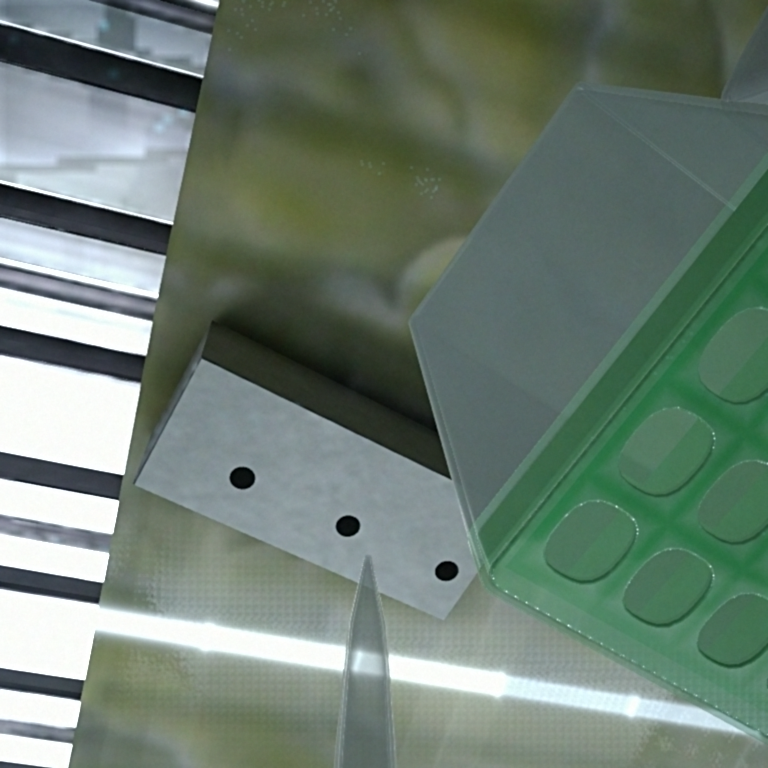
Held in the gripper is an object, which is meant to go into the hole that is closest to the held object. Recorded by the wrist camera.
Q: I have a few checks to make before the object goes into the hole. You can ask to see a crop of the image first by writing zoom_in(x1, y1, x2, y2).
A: zoom_in(240, 420, 440, 620)
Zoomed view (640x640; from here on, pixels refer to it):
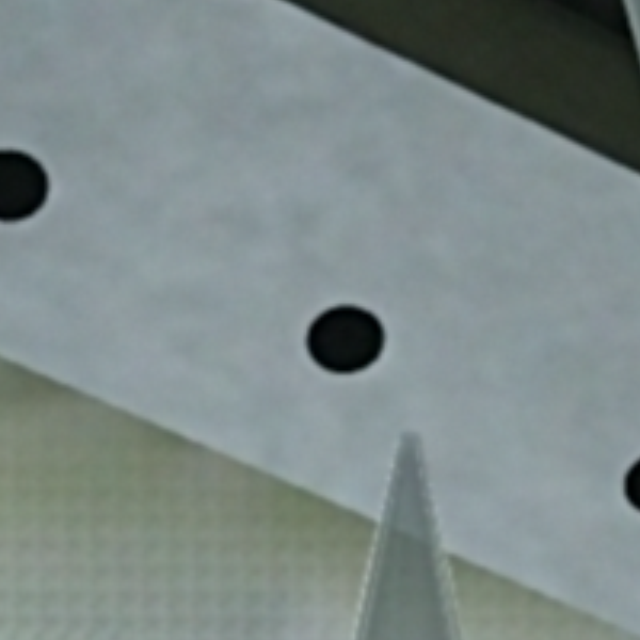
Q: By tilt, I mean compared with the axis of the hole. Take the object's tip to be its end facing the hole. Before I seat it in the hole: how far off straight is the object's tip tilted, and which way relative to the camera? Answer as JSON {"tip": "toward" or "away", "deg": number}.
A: {"tip": "away", "deg": 9}
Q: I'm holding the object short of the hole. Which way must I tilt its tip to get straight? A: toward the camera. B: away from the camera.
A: A
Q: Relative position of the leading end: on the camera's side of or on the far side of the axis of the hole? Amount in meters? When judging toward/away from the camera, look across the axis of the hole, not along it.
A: 0.0057 m to the camera's side
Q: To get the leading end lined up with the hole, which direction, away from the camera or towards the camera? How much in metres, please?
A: 0.0057 m away
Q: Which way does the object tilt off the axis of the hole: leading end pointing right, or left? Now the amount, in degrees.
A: 3 degrees right
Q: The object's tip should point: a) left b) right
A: a
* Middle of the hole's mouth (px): [345, 339]
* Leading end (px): [409, 442]
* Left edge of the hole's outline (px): [305, 344]
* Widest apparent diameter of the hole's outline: 81 px
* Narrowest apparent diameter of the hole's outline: 70 px
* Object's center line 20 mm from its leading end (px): [408, 560]
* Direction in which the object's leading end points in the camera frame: [-0.01, -0.24, 0.97]
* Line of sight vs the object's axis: 25 degrees
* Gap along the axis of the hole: 0.0259 m
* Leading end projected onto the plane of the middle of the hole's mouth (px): [390, 278]
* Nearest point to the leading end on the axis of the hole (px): [360, 508]
